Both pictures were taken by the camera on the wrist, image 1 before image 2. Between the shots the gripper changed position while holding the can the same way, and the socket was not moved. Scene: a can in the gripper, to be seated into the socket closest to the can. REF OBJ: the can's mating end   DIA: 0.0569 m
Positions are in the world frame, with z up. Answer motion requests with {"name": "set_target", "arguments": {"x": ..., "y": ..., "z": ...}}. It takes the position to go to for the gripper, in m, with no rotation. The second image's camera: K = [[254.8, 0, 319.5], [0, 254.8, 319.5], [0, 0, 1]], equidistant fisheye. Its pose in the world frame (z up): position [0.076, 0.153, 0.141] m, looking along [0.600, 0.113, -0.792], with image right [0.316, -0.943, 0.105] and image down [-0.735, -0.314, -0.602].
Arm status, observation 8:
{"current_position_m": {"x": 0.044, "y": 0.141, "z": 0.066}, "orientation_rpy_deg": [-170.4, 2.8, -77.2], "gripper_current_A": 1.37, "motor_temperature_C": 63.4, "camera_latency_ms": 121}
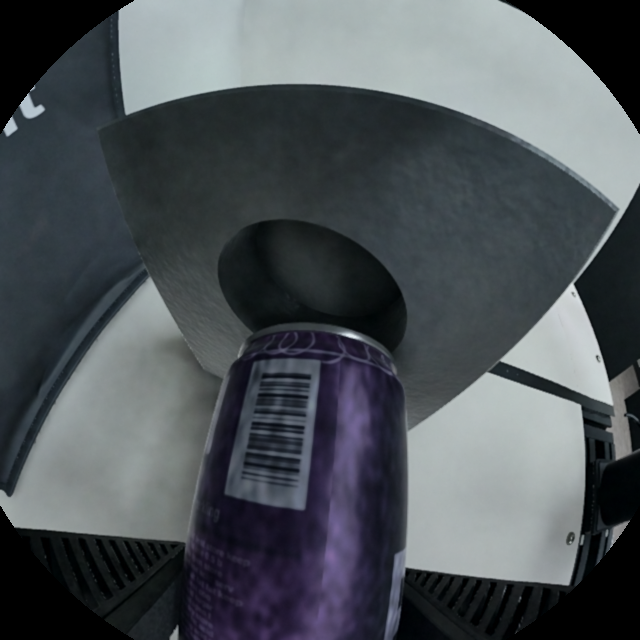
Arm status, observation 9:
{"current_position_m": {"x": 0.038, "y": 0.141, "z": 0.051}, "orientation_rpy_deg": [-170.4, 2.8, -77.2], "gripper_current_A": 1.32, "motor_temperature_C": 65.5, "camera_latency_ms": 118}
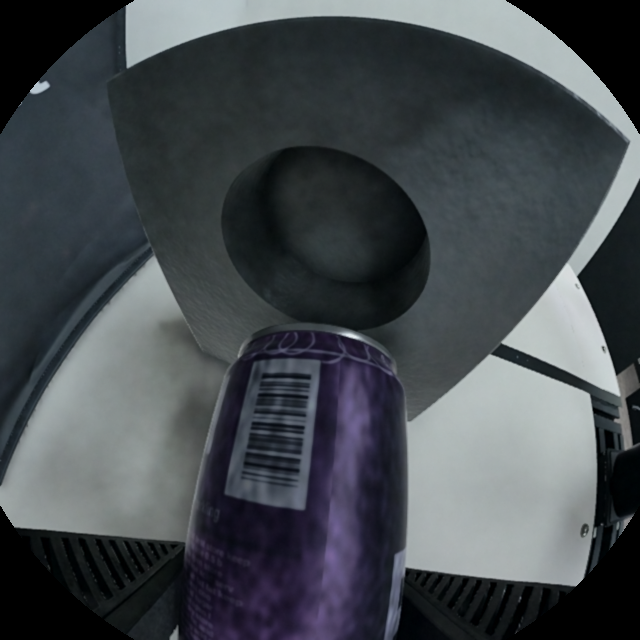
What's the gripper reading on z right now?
0.051
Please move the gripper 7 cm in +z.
{"name": "set_target", "arguments": {"x": 0.038, "y": 0.141, "z": 0.121}}
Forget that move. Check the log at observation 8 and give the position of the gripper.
{"x": 0.044, "y": 0.141, "z": 0.066}
